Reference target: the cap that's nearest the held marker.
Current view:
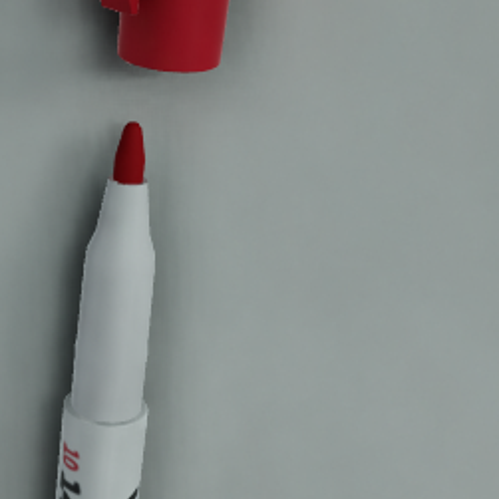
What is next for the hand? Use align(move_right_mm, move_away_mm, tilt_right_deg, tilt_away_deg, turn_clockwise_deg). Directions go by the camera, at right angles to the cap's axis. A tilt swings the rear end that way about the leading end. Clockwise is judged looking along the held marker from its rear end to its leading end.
align(3.0, -1.5, 0, 1, 0)
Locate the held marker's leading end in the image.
(133, 121)
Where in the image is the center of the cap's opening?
(168, 59)
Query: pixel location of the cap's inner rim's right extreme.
(213, 63)
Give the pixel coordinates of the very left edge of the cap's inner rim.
(123, 55)
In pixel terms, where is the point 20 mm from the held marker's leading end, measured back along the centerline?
(117, 289)
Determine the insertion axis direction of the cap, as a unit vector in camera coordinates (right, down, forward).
[0.08, -0.92, -0.39]
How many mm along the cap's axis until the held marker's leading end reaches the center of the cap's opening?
8 mm
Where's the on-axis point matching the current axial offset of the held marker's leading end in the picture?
(160, 128)
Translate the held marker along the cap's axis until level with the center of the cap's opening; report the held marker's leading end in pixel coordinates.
(140, 53)
